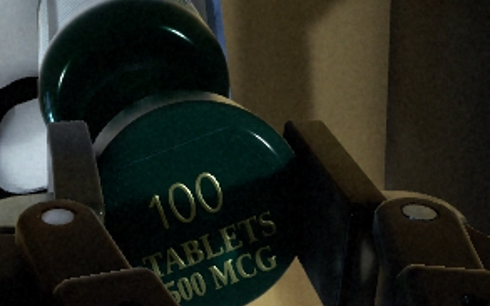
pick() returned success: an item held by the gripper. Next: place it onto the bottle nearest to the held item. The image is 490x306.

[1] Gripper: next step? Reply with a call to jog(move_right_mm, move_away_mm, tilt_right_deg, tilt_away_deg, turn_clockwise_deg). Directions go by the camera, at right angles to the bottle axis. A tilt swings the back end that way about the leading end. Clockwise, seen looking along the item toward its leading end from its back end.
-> jog(-3.6, 3.0, -4, 12, 0)
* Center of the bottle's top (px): (145,130)
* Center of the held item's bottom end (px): (181,189)
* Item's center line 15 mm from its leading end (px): (195,210)
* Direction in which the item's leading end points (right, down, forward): [-0.03, -0.17, 0.99]
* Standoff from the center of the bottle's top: 3.90 cm
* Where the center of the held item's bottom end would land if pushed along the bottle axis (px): (156,115)
